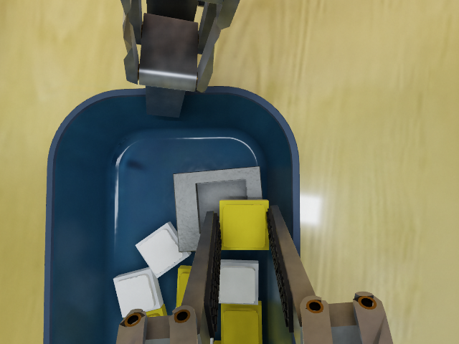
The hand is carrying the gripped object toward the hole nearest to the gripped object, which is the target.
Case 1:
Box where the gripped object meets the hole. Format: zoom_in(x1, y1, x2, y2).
zoom_in(150, 140, 340, 330)
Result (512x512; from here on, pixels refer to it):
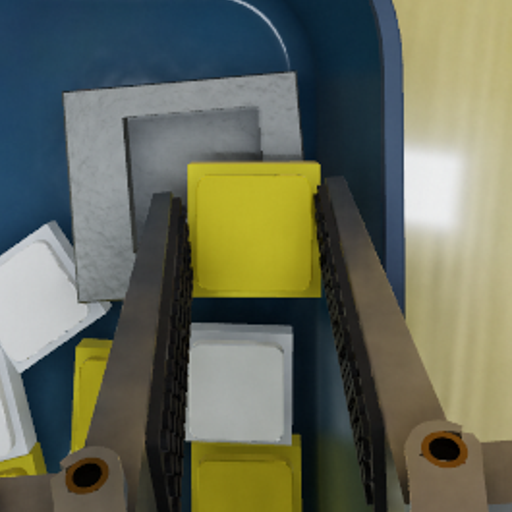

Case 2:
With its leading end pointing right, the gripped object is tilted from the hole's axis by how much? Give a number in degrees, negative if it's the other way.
0
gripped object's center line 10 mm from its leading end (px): x=253, y=230
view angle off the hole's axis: 6°
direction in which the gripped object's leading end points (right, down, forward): [0.05, 0.04, 1.00]
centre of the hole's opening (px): x=195, y=179
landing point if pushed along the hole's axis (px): x=254, y=218
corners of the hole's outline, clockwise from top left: x=122, y=117, x=257, y=105, x=270, y=243, x=133, y=253

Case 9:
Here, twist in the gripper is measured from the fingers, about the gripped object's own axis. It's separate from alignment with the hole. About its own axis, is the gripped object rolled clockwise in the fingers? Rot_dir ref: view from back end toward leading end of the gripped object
yes

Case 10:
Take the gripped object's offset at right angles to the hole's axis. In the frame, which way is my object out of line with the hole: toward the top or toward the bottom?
bottom
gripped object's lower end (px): x=253, y=224
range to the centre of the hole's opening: 21.3 cm
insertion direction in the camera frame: [0.06, 0.05, 1.00]

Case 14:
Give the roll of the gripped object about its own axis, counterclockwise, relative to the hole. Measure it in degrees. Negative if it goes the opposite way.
-5

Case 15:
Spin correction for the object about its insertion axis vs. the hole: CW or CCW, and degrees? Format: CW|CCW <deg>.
CCW 5
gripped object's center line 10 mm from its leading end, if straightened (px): x=253, y=230
